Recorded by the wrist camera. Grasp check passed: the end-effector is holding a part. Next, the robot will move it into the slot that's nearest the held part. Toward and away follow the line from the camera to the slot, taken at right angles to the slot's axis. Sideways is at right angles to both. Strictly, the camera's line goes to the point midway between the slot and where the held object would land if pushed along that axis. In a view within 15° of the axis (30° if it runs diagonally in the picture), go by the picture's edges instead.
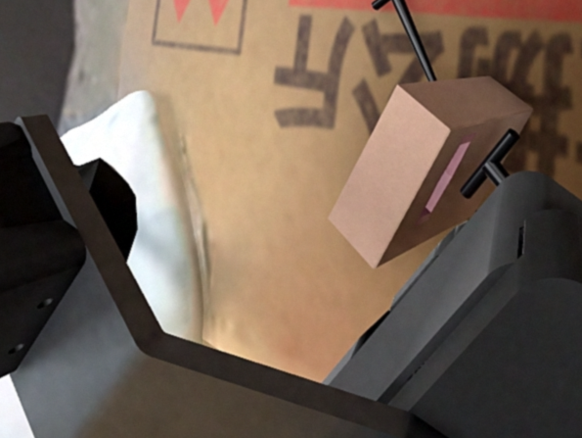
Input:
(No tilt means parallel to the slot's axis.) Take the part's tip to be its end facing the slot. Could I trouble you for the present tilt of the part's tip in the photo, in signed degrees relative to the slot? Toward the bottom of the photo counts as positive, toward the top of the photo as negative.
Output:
-10°
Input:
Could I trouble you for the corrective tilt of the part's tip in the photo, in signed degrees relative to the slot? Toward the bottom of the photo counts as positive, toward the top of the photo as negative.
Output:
+10°
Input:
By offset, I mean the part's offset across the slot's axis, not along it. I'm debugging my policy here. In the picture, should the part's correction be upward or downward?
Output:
Downward
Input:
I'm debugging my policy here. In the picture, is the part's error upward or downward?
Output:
Upward
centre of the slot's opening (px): (445, 179)
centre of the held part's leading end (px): (485, 158)
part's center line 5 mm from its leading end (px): (494, 170)
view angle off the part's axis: 73°
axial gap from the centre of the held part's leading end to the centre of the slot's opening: 0.79 cm
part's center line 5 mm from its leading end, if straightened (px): (496, 167)
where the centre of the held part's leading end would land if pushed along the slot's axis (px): (468, 144)
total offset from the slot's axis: 1.45 cm
